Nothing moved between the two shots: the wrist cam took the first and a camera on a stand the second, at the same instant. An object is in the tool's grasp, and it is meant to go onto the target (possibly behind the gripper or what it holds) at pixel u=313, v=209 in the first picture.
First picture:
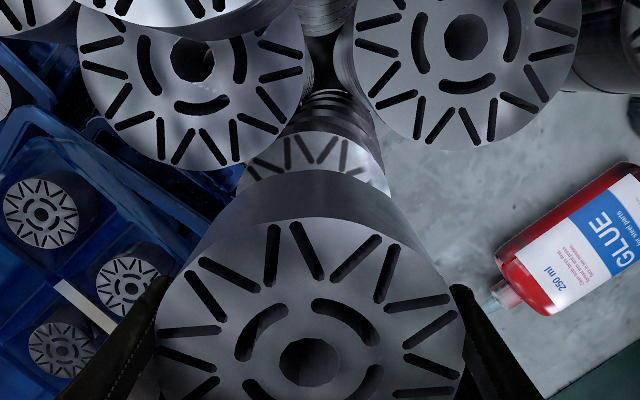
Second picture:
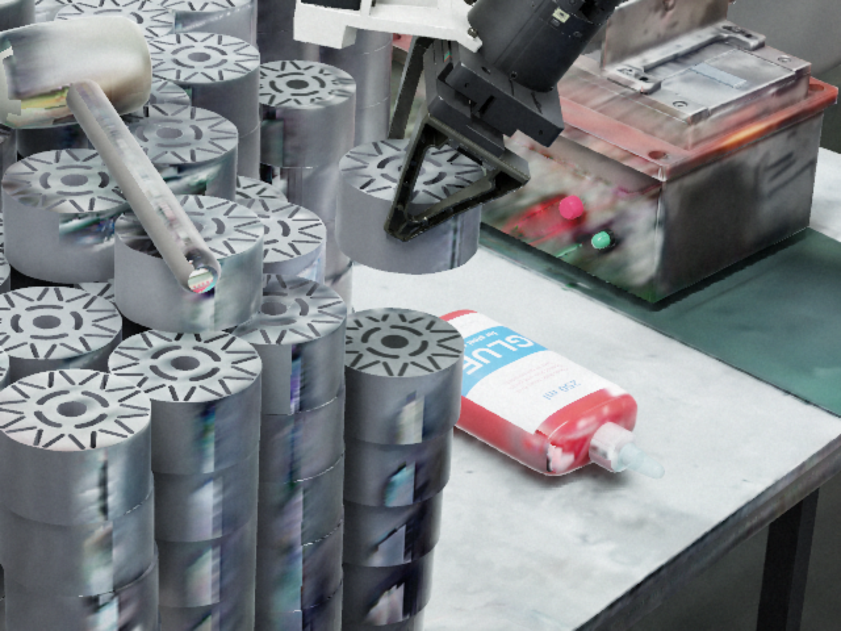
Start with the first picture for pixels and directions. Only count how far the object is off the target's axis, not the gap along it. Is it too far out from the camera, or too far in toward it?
Too far out from the camera, 3.4 mm.
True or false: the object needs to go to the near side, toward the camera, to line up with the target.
True
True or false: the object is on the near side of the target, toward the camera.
False
